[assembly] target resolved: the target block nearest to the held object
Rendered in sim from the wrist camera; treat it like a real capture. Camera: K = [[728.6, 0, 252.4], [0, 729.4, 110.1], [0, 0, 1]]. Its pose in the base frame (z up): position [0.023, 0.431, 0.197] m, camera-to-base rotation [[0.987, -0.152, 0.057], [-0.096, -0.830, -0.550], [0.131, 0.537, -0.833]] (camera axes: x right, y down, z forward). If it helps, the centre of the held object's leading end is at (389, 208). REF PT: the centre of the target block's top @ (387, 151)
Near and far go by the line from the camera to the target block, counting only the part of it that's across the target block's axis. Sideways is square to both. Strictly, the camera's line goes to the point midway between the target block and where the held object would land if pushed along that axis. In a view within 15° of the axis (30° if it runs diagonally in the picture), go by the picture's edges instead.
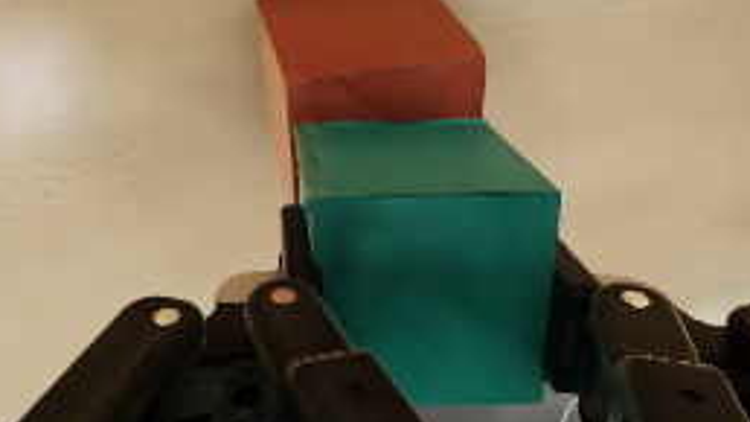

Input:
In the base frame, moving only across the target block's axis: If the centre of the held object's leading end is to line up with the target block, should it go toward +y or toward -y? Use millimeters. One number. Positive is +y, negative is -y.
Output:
+6

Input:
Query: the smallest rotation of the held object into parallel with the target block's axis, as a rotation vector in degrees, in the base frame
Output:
[18, 6, 0]

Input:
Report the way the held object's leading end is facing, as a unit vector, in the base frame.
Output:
[0.10, -0.31, -0.94]

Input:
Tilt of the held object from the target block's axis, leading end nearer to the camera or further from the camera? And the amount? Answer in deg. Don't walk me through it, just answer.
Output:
Further, 19 degrees

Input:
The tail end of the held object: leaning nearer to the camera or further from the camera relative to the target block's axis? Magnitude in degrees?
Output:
Nearer, 19 degrees

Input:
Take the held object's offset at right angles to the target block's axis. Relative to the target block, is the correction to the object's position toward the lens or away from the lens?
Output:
Toward the lens

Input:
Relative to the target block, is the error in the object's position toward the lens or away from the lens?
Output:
Away from the lens

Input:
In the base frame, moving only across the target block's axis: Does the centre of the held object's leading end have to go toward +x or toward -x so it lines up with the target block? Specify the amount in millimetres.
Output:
+x, 4 mm

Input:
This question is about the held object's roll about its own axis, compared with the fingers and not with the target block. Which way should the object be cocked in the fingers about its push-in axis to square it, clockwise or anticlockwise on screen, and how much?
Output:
clockwise, 2°

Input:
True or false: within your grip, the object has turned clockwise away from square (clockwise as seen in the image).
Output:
False

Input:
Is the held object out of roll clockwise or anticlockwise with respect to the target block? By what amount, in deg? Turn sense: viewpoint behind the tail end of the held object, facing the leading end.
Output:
Clockwise, 5 degrees

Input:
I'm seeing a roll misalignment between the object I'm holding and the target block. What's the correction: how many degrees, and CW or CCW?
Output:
5° CCW

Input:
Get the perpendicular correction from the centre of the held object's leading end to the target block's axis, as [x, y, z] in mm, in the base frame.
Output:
[3.7, 6.2, 0.0]

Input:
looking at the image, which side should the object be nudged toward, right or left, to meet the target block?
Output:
right

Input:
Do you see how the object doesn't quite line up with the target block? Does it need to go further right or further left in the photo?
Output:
It needs to go further right.

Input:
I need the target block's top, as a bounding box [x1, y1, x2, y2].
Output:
[284, 51, 490, 239]

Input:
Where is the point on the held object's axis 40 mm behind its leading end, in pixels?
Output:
(425, 290)

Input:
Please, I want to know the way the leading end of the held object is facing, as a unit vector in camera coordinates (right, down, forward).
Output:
[0.01, -0.26, 0.96]

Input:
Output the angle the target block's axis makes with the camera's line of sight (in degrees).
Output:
40 degrees

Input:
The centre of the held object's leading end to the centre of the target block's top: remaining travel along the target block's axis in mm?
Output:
14 mm

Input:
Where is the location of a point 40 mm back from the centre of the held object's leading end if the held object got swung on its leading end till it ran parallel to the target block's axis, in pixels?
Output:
(446, 339)

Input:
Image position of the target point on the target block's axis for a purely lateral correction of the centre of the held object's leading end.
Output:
(404, 186)

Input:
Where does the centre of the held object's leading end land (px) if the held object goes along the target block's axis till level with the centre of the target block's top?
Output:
(373, 173)
